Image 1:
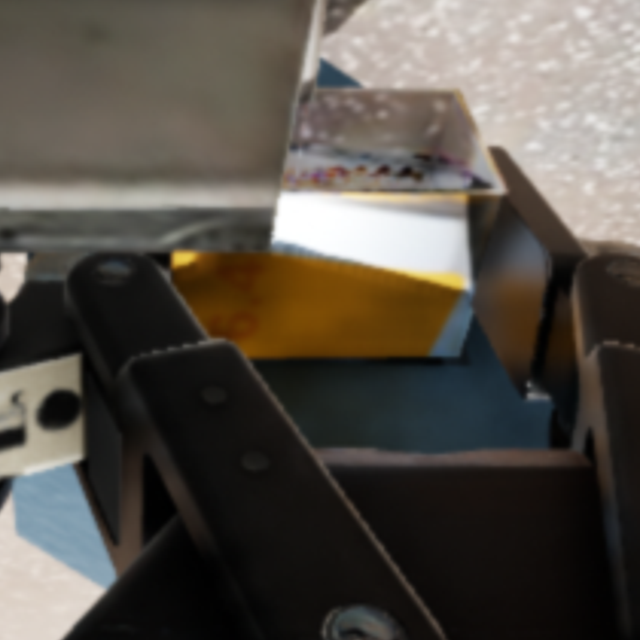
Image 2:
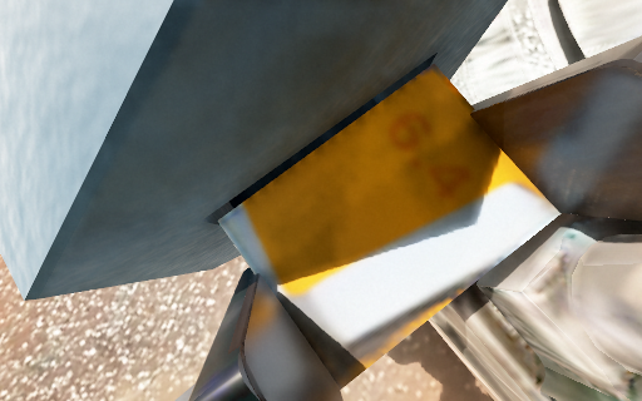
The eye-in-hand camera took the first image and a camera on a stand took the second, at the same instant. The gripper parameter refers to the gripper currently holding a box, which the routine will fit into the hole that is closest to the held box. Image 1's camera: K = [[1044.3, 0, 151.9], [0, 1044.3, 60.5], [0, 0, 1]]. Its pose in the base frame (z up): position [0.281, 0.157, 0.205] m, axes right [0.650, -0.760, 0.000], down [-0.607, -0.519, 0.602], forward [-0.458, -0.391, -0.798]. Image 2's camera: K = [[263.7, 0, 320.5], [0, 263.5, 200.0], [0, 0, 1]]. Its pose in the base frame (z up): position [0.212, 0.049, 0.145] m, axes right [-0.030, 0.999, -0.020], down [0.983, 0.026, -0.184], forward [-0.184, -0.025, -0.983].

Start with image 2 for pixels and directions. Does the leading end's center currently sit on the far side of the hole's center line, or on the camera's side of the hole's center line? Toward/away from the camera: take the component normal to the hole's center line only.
Camera's side
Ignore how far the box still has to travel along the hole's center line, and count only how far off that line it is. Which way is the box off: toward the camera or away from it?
Toward the camera, 2.6 mm.
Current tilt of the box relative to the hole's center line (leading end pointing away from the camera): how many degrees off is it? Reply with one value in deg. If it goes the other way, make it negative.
-2
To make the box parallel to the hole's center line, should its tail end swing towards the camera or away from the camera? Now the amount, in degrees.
2 degrees towards
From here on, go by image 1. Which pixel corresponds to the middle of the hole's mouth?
(293, 288)
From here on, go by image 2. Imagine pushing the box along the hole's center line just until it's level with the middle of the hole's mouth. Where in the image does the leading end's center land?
(326, 155)
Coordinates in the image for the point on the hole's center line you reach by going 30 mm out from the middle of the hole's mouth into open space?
(408, 262)
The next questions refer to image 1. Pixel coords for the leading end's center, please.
(295, 296)
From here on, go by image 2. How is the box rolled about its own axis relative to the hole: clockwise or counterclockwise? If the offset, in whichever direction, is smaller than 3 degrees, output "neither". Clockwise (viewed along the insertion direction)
neither
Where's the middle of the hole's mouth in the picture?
(326, 159)
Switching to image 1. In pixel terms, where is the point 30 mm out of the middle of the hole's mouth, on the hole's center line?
(314, 159)
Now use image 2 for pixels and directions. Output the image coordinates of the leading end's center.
(328, 159)
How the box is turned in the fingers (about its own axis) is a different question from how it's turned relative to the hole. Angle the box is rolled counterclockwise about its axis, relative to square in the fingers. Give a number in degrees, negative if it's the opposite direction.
2
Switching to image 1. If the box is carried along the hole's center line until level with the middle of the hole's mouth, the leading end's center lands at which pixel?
(295, 301)
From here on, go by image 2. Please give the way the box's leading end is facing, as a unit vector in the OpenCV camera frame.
[-0.60, -0.79, 0.11]
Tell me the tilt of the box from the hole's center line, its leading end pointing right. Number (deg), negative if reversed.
1
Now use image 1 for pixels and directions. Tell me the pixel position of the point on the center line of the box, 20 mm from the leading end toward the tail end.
(310, 208)
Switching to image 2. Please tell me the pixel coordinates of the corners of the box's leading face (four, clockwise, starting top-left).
(216, 221), (435, 62), (398, 120), (255, 225)
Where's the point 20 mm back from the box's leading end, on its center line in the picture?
(383, 229)
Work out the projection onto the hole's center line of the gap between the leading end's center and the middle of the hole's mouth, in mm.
1.0
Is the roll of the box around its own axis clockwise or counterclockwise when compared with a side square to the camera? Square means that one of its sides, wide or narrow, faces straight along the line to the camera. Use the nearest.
Clockwise
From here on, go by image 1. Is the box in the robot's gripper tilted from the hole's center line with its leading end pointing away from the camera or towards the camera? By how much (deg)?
3 degrees towards
